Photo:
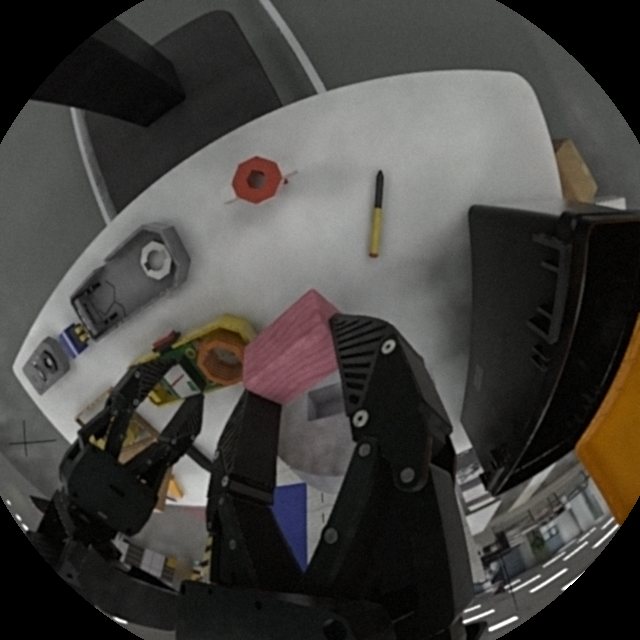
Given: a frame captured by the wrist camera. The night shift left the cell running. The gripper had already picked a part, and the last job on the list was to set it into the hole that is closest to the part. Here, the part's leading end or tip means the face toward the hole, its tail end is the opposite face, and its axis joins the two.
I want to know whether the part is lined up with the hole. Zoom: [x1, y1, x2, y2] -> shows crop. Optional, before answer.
[190, 270, 410, 490]
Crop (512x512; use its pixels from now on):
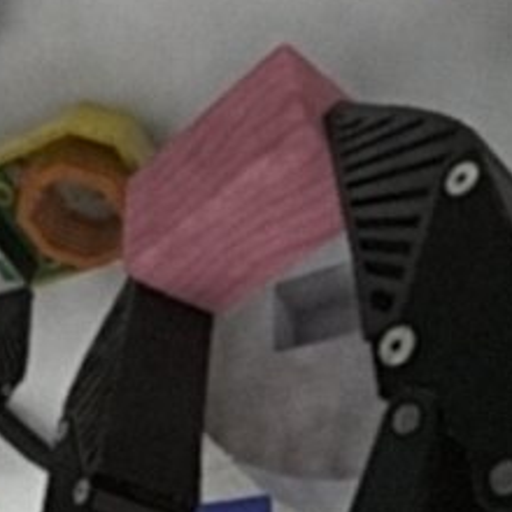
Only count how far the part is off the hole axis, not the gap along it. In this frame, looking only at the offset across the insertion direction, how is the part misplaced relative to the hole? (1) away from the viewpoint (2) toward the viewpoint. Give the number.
2
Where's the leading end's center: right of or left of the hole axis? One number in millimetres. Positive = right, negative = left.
-8.9
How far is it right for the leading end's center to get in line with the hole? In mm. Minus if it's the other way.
8.9
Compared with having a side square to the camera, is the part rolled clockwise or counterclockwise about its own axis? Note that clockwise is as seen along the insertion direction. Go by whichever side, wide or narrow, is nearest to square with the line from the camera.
Clockwise
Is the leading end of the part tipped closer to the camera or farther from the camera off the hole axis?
Farther
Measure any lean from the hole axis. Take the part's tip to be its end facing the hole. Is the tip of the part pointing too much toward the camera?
No
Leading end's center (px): (291, 215)
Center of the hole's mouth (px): (360, 290)
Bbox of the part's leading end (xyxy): [210, 108, 401, 318]
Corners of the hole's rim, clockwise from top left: (273, 283), (439, 228), (464, 295), (273, 354)
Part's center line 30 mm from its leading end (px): (210, 165)
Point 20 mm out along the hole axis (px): (341, 250)
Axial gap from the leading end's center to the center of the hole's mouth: 50.4 mm
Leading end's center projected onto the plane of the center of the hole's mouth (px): (350, 329)
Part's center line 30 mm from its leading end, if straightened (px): (247, 126)
